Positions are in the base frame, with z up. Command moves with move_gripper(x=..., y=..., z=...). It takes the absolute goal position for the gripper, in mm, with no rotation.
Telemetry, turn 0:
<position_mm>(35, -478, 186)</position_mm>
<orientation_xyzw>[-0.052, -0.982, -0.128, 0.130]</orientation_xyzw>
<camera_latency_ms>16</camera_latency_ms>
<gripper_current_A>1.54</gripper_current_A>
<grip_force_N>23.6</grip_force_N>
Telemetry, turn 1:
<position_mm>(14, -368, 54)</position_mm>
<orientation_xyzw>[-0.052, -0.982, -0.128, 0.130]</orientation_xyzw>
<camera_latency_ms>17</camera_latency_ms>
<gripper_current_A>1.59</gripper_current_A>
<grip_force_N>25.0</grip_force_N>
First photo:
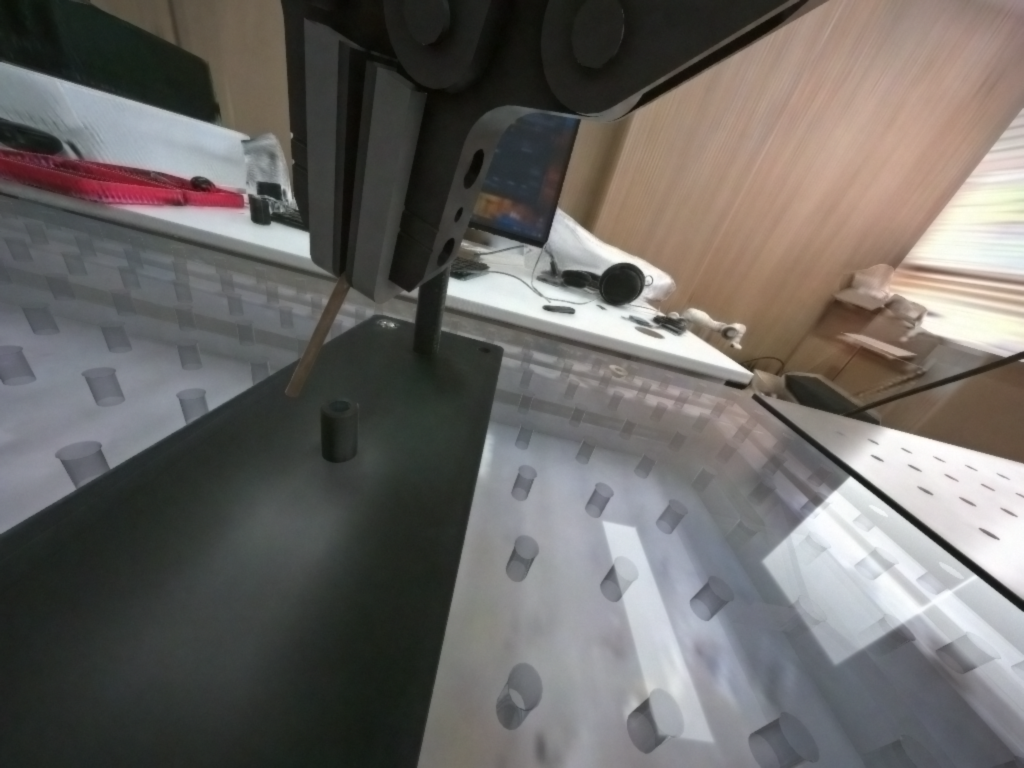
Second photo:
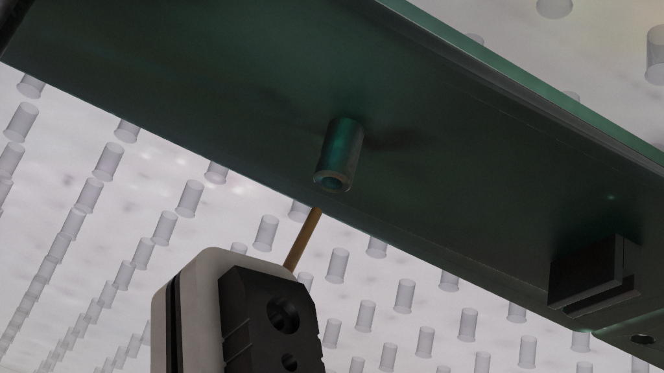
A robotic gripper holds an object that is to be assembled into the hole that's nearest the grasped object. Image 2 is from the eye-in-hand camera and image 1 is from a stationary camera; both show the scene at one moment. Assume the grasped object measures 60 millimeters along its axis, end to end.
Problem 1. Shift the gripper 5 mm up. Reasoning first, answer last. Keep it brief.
Now at (14, -368, 54)
Move by (0, 0, 5)
x: 14 + 0 = 14
y: -368 + 0 = -368
z: 54 + 5 = 59
=> move_gripper(x=14, y=-368, z=59)
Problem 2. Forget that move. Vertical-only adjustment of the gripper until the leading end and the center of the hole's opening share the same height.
move_gripper(x=14, y=-368, z=52)
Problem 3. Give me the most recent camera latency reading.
17 ms
